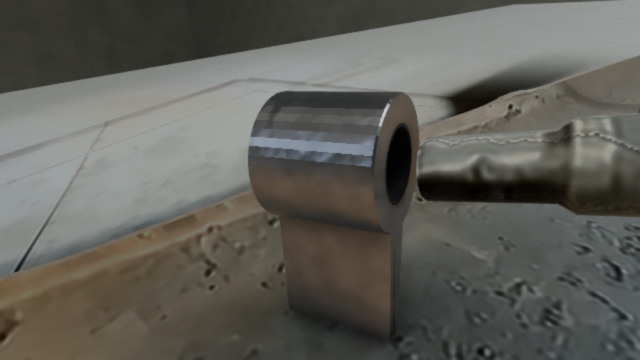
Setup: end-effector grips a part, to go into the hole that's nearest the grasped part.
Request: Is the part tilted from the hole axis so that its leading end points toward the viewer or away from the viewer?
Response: away
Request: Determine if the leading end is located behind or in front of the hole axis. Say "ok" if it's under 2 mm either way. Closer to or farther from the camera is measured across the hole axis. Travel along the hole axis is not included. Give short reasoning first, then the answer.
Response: Leading end at x=426, y=169, hole at x=399, y=164
Gap along the axis ≈ 6.0 mm
Pushed straight in, it lands at x=405, y=167
Its miss has a component of 6.0 px away from the viewer
Scale that way ≈ 1.07 px/mm
Offset = 6.0 / 1.07 = 5.6 mm
=> behind
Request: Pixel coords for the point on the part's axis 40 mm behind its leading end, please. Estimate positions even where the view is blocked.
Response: x=597, y=166
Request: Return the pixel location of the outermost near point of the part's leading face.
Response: x=415, y=168
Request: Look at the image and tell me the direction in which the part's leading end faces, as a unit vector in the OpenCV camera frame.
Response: [-0.85, 0.00, 0.52]
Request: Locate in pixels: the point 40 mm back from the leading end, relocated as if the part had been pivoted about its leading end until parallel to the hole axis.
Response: x=595, y=185
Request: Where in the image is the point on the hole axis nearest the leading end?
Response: x=421, y=166
